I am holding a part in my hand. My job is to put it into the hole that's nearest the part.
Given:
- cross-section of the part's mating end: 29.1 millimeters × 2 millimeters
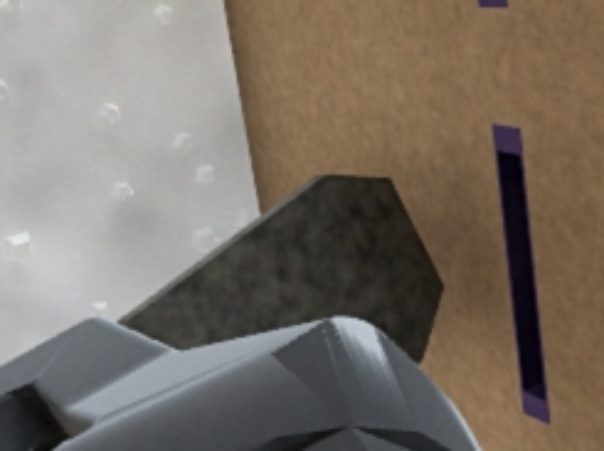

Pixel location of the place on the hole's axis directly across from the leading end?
(483, 293)
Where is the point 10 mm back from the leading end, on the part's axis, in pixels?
(360, 278)
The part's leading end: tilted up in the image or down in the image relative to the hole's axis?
Up
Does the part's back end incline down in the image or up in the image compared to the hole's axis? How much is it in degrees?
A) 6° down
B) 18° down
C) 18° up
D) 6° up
B
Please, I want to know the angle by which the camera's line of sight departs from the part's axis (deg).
56°
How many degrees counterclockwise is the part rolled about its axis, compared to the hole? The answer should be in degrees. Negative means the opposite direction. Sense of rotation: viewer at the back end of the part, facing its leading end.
9
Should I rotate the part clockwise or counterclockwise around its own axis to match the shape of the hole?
Clockwise
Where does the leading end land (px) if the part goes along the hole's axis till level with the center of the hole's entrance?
(448, 219)
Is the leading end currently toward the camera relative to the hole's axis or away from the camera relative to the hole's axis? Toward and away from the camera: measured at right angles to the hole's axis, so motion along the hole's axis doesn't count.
Away
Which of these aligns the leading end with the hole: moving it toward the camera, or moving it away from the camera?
Toward
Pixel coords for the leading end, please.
(412, 232)
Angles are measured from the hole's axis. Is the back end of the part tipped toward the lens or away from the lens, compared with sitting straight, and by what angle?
Toward the lens, 3°
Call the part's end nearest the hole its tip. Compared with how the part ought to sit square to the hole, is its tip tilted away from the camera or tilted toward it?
Away from the camera
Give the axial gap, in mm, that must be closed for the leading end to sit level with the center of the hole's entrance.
5.8 mm
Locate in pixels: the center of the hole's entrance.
(522, 278)
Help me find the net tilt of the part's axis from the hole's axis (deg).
18°
